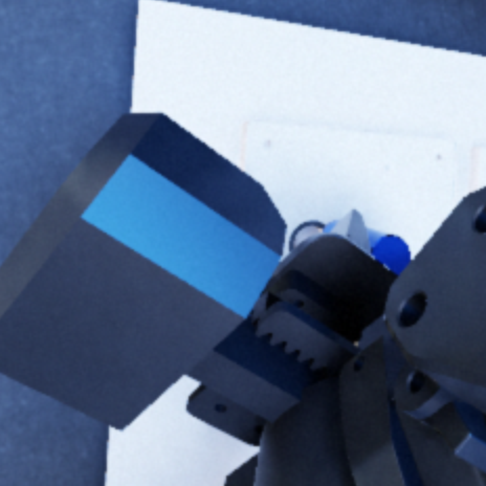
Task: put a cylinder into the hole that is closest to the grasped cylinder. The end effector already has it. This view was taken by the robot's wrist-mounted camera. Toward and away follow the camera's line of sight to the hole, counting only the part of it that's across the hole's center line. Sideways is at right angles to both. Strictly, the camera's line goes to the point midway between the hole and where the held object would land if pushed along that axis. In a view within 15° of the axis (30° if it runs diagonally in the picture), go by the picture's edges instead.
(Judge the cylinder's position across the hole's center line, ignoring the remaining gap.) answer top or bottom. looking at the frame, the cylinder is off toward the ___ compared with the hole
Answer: top

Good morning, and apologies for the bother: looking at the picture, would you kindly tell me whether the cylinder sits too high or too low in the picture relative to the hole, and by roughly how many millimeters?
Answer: Too high, by 6.3 mm

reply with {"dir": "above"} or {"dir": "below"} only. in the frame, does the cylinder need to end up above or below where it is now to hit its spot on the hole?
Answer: {"dir": "below"}

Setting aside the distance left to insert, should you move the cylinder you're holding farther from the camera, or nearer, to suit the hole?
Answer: Nearer

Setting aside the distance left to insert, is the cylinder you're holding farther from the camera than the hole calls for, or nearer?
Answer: Farther

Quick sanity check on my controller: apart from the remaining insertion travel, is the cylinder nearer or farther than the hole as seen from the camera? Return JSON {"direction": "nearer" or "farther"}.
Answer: {"direction": "farther"}
